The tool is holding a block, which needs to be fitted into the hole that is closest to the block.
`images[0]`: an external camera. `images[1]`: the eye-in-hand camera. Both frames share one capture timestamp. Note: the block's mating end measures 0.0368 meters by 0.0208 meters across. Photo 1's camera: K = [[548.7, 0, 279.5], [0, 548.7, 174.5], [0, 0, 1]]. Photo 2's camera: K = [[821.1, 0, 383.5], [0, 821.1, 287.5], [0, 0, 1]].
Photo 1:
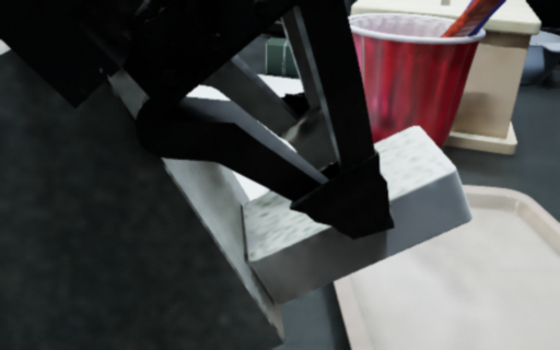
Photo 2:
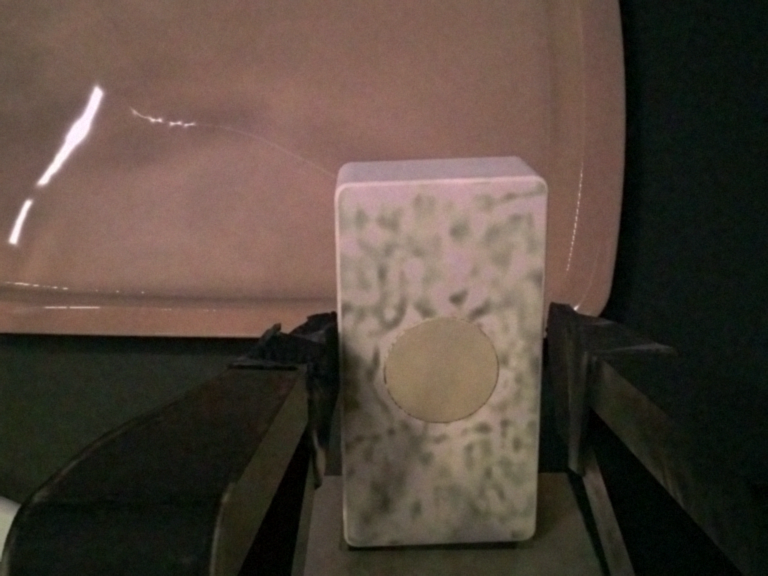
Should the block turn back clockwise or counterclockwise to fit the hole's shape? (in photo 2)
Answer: clockwise
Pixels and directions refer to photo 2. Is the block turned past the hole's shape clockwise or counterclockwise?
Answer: counterclockwise
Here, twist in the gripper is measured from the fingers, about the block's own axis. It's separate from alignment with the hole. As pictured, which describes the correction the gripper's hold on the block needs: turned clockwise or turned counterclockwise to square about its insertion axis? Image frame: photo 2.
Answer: It needs to be turned clockwise.
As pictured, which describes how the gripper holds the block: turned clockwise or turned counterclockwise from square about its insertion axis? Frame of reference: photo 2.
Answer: It's held turned counterclockwise from square.
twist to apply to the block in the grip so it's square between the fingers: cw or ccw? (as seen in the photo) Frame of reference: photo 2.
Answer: cw
